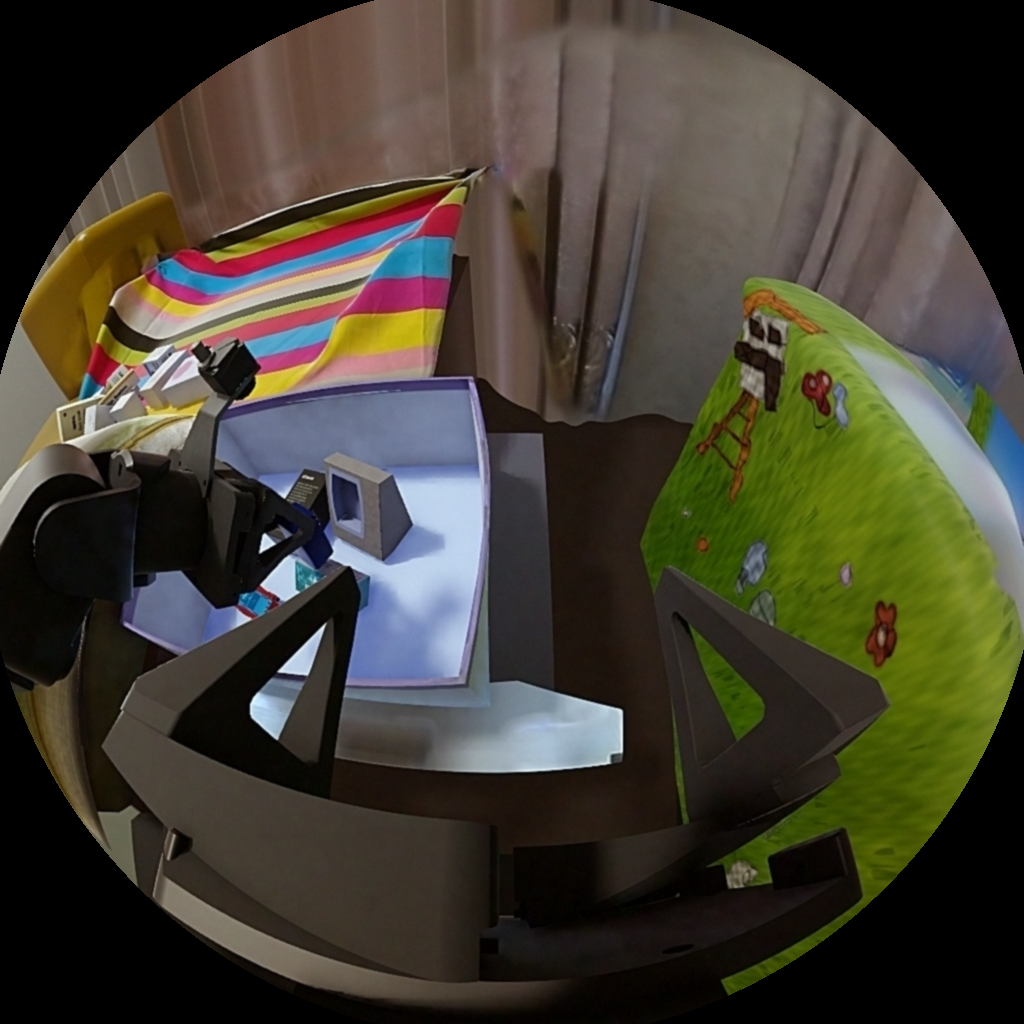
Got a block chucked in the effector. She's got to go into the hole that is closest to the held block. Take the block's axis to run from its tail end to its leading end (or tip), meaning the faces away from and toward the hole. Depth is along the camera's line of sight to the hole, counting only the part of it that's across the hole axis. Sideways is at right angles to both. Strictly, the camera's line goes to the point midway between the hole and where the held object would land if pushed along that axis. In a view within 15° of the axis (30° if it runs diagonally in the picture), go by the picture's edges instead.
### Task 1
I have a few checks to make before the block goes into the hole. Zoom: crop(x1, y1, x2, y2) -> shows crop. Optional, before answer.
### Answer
crop(250, 430, 420, 600)
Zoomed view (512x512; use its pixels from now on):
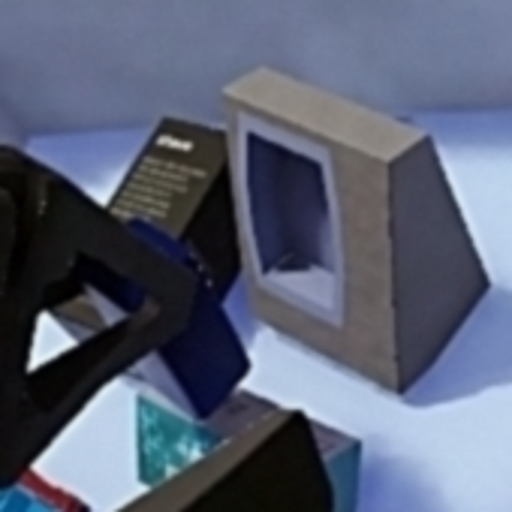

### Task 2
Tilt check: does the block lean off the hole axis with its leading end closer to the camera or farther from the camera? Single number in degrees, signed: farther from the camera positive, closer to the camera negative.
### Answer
-14

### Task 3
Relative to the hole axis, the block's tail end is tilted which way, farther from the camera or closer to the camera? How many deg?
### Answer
Farther, 14°

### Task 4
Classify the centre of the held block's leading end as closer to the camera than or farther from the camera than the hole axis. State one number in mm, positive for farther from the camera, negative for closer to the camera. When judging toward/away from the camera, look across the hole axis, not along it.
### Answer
-3.4

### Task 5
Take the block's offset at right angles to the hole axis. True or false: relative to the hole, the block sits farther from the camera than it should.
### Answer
False

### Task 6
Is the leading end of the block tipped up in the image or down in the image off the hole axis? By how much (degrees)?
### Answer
Up, 8°

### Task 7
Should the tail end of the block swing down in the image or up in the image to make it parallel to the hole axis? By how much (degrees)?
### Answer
Up, 8°

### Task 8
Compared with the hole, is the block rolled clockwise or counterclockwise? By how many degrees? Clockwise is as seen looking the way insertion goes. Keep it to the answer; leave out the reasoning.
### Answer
Counterclockwise, 2°

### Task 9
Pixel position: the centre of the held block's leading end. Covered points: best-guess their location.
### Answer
(196, 292)

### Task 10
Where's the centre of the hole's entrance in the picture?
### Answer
(289, 223)

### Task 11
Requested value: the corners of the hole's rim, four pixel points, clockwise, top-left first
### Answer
(241, 127), (327, 165), (338, 314), (257, 273)

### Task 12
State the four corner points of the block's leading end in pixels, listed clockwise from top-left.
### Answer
(131, 210), (198, 252), (260, 368), (195, 325)

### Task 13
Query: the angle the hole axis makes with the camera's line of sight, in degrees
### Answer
55°

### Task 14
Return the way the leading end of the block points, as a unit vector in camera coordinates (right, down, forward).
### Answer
[0.46, -0.66, 0.60]

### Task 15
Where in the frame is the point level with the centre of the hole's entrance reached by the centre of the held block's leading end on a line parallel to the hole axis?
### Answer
(294, 219)

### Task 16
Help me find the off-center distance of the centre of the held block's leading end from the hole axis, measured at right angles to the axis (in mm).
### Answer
3.4 mm
